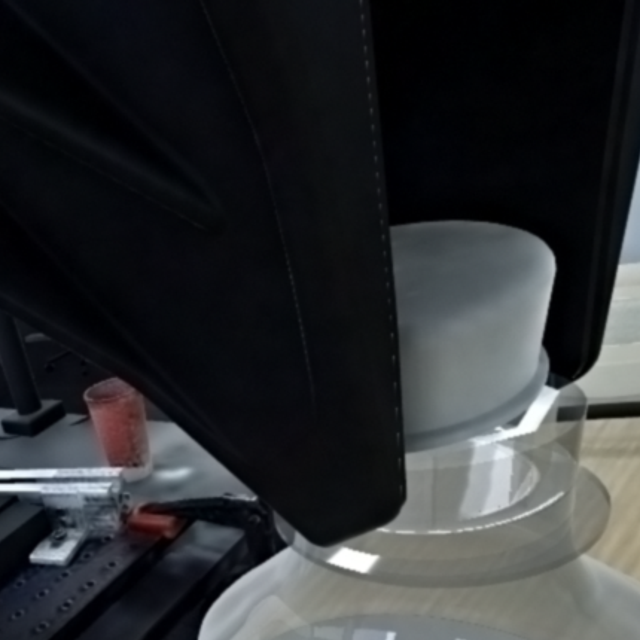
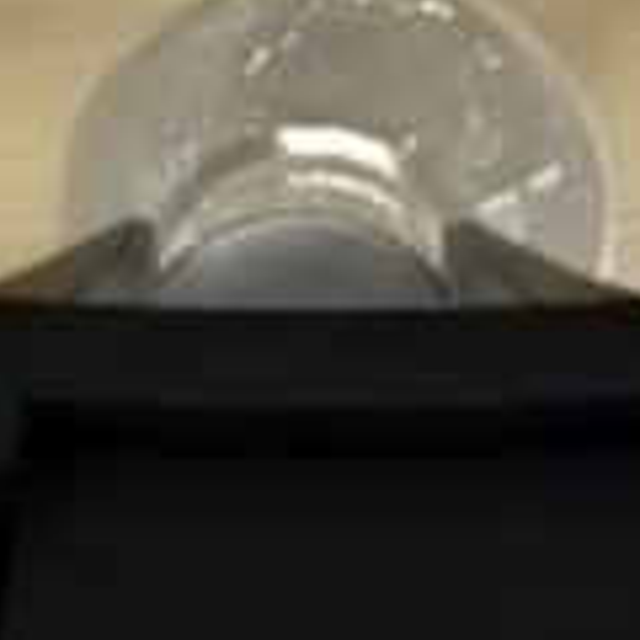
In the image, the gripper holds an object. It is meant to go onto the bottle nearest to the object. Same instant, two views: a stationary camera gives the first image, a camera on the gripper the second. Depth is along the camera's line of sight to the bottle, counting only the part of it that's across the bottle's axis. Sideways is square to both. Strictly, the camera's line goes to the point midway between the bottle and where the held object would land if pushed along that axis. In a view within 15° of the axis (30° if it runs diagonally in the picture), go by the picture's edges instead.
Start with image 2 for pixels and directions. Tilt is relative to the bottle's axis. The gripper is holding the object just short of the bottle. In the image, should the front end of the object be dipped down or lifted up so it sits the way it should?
up

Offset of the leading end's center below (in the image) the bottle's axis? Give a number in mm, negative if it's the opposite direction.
5.2

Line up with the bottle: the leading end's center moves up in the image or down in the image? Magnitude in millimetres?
5.2 mm up

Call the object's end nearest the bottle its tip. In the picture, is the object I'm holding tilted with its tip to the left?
Yes
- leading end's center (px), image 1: x=371, y=380
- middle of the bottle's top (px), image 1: x=419, y=408
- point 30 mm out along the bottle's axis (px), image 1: x=421, y=79
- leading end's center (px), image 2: x=298, y=367
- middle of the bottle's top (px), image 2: x=300, y=305
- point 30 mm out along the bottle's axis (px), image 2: x=267, y=380
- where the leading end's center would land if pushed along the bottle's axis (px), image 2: x=300, y=360
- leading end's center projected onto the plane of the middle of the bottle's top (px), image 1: x=372, y=401

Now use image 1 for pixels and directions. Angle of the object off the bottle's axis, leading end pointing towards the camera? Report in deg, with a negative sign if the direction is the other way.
-8

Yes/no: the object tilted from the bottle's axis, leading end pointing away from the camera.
yes
